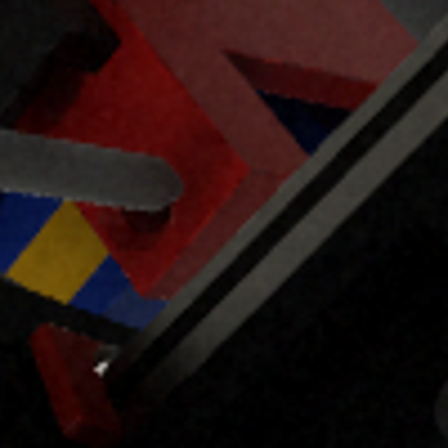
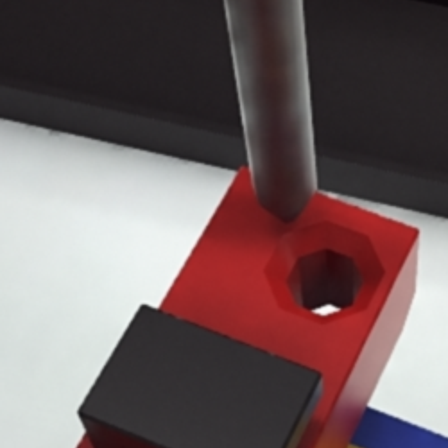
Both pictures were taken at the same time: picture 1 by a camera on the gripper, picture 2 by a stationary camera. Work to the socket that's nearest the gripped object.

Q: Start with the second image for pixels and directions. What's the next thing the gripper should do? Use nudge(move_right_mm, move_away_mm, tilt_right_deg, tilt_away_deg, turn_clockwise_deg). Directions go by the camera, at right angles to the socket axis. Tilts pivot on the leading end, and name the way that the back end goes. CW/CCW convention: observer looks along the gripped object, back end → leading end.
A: nudge(3.2, -6.2, 1, -1, 0)
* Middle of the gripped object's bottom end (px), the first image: (177, 188)
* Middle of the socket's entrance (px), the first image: (136, 200)
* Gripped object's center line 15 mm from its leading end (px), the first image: (94, 174)
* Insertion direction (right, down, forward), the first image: [0.72, 0.20, 0.66]
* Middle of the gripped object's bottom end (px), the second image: (288, 215)
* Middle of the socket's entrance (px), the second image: (324, 271)
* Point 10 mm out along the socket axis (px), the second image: (321, 217)
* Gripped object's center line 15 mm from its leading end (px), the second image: (277, 123)
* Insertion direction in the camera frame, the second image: [-0.02, 0.50, 0.86]
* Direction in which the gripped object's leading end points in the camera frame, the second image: [-0.01, 0.52, 0.85]
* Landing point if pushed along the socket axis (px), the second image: (288, 222)
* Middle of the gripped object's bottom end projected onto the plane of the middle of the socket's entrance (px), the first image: (184, 189)
